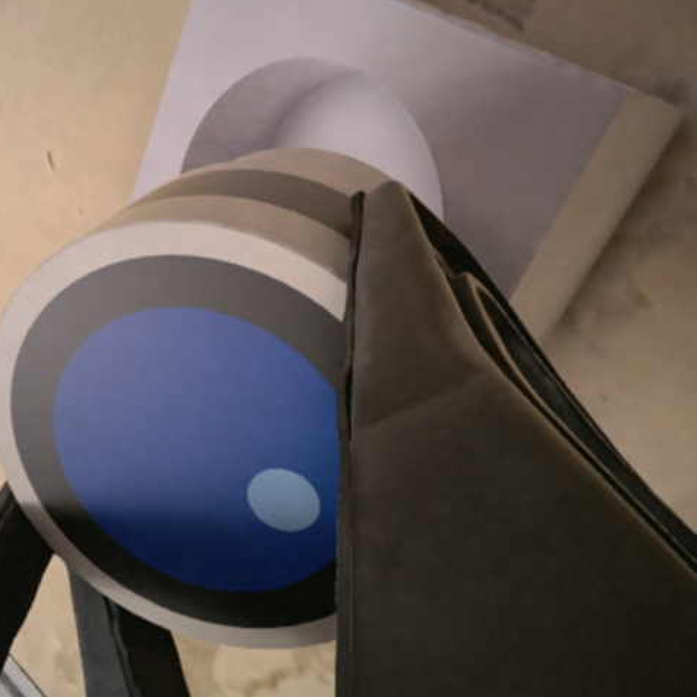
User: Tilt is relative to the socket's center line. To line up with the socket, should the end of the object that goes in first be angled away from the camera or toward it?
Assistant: toward
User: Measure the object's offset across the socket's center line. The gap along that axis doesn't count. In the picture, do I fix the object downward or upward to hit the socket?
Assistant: Fix it upward in the picture.
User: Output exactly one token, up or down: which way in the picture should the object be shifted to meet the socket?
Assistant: up
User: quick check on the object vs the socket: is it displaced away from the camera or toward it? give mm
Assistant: toward the camera, 14.2 mm
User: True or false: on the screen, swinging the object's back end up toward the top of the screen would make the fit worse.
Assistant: False
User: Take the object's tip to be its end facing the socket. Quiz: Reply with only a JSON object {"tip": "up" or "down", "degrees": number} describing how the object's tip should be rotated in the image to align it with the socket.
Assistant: {"tip": "down", "degrees": 16}
